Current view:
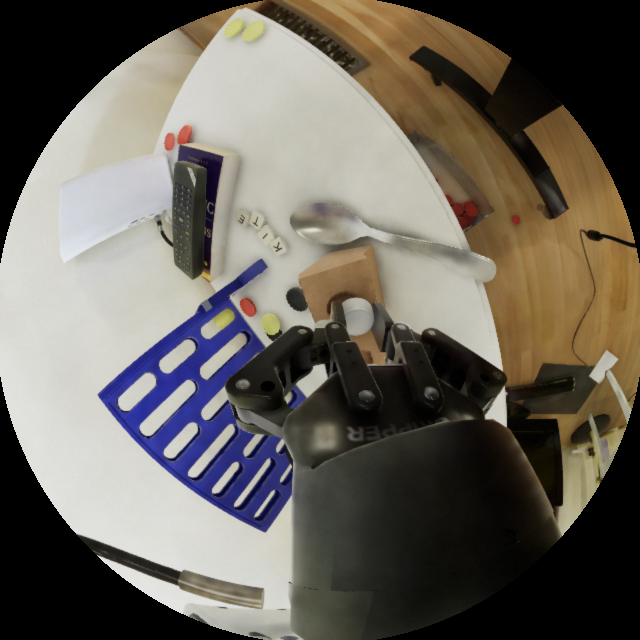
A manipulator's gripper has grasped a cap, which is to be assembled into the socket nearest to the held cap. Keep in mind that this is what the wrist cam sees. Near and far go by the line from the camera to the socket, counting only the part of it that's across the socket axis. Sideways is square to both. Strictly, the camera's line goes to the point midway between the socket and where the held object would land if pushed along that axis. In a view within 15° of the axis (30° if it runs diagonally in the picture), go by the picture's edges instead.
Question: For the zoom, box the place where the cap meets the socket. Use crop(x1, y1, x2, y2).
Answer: crop(310, 270, 410, 370)
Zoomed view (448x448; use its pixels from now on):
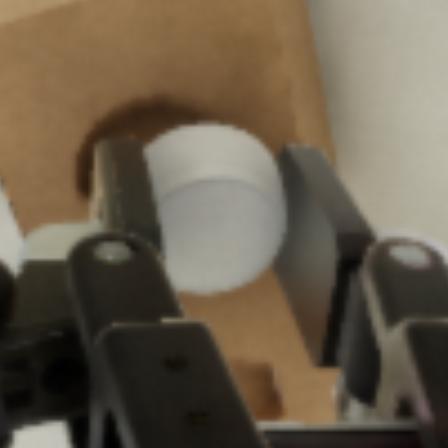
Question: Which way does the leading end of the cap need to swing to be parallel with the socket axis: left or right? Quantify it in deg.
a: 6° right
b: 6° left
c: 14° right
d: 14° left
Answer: b
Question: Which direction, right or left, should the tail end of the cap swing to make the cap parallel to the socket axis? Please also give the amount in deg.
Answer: right, 6°
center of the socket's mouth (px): (155, 171)
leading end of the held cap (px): (200, 192)
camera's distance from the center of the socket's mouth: 18.6 cm
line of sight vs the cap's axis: 36°
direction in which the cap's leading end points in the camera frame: [-0.01, -0.60, 0.80]
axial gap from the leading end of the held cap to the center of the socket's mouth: 12 mm
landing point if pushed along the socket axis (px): (188, 163)
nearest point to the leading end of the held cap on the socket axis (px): (166, 200)
